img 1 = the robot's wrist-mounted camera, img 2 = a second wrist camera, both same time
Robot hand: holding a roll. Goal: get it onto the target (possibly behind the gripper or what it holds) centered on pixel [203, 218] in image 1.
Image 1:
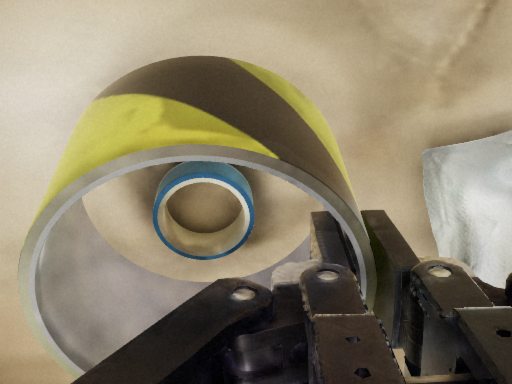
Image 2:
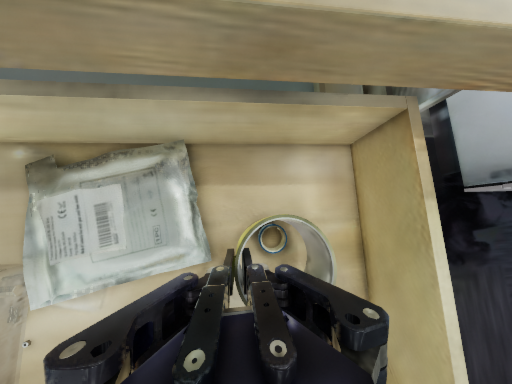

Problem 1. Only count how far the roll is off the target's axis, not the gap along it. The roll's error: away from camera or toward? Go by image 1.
Toward the camera.
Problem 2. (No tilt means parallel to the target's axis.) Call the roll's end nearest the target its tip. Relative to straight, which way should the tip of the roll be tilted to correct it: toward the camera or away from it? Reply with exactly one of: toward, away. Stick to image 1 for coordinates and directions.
away
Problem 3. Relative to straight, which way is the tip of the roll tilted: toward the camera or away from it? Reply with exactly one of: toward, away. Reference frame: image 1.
toward
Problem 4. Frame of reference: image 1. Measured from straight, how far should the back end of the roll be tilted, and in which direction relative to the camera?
3.6°, toward the camera
